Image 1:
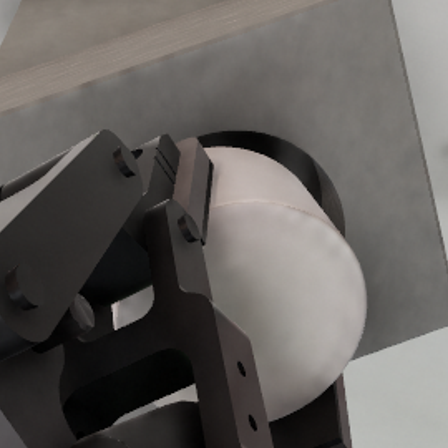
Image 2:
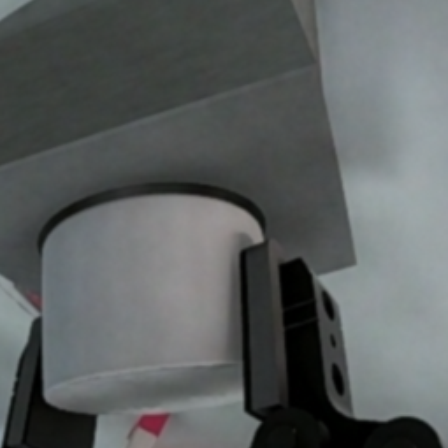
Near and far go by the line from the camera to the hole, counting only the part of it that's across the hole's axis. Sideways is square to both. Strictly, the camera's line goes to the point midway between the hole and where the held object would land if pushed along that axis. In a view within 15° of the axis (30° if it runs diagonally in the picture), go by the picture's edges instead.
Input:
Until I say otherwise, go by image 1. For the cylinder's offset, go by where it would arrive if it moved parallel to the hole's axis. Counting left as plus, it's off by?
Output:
4.4 mm
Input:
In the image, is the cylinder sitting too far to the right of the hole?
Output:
No
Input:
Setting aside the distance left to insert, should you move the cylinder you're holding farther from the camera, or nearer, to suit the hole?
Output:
Farther
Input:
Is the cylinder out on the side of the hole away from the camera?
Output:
No
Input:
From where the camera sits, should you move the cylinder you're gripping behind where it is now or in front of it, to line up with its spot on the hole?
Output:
Behind
